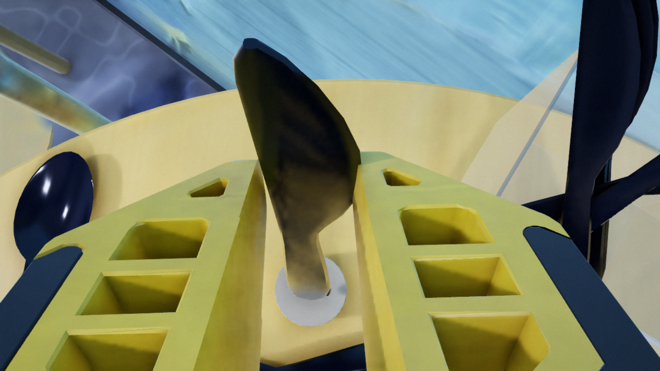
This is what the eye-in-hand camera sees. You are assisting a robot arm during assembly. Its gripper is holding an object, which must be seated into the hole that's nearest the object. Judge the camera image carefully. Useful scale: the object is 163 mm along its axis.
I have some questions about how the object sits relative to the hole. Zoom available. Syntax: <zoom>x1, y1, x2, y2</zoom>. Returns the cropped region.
<zoom>260, 250, 360, 350</zoom>
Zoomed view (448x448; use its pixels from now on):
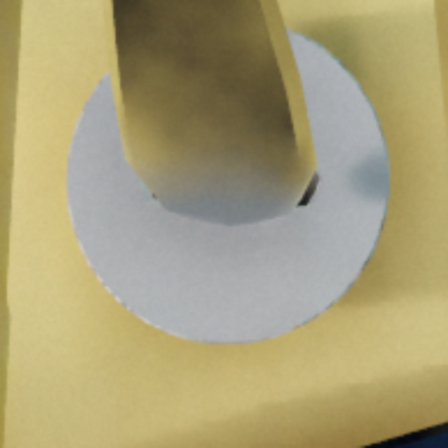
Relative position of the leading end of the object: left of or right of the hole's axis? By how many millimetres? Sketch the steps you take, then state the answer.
Leading end at (228, 208), hole at (228, 179)
Gap along the axis ≈ 13.9 mm
Pushed straight in, it lands at (232, 204)
Its miss has a component of 4.3 px right
Scale that way ≈ 11.89 px/mm
Offset = 4.3 / 11.89 = 0.4 mm
So: right, 0.4 mm
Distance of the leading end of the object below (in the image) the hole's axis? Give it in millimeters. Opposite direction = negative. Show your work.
Leading end at (228, 208), hole at (228, 179)
Gap along the axis ≈ 13.9 mm
Pushed straight in, it lands at (232, 204)
Its miss has a component of 25.6 px down in the image
Scale that way ≈ 12.05 px/mm
Offset = 25.6 / 12.05 = 2.1 mm
So: 2.1
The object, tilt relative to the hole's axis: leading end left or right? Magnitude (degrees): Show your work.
Leading end at (228, 208)
50 mm back along its center line: (222, 73)
If it were straight, that would be at (207, 227)
The difference has a component of 13.5 px right
At about 16.13 px/mm, that's 13.5 / 16.13 = 0.8 mm
Its back end leans asin(0.8 / 50) = 1° that way, so its leading end points left
So: left, 1 degree
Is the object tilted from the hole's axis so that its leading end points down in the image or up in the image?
down
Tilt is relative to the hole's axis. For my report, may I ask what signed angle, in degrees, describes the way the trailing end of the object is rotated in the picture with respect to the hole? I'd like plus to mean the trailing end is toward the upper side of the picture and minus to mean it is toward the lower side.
+11°
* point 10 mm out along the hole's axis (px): (224, 180)
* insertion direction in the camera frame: [-0.01, 0.15, 0.99]
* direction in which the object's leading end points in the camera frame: [-0.02, 0.34, 0.94]
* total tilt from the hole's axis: 11 degrees
